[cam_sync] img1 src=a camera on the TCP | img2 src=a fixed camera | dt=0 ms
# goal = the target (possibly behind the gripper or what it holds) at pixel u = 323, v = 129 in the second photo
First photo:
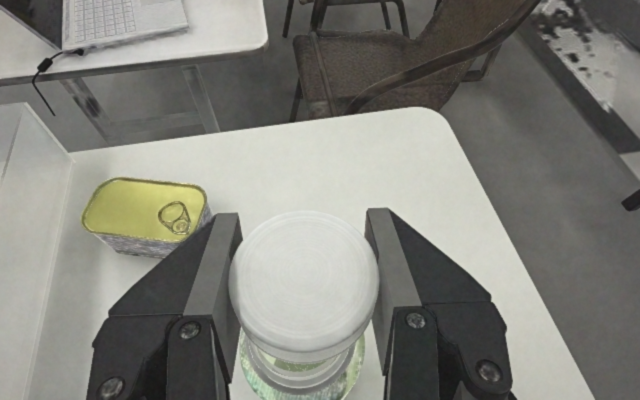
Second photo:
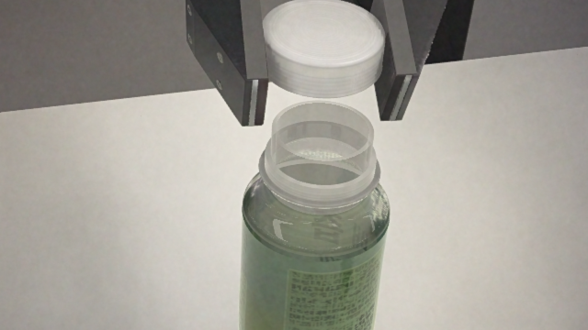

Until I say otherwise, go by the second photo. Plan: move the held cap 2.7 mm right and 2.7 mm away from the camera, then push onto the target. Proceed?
No. Tilt the held cap's top 3.3° away from the camera, pivoting on its bottom. Then make that move, and push it straight on.
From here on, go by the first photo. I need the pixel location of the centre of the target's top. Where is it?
(298, 321)
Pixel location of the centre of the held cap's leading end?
(305, 288)
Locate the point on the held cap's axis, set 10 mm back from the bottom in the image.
(304, 273)
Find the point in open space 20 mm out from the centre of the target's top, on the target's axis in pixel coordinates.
(295, 304)
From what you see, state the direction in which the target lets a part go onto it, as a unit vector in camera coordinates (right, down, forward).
[0.00, 0.54, 0.84]
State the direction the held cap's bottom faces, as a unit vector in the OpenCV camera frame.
[-0.01, 0.58, 0.81]
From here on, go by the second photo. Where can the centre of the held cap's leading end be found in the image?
(320, 60)
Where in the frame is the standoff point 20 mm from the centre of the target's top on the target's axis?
(327, 79)
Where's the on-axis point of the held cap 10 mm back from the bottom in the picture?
(322, 34)
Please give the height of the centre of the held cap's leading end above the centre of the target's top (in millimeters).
28.5 mm
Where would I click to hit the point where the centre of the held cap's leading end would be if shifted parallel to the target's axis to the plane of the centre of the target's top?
(314, 133)
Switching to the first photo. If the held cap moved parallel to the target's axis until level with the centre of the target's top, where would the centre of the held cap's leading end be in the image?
(307, 314)
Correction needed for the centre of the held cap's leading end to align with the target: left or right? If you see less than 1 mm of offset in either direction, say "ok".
Left
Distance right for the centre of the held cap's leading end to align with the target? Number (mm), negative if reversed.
-3.1
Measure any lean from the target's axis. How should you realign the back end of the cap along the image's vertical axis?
Tilt it down
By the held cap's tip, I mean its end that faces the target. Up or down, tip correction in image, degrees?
Up 3.3°
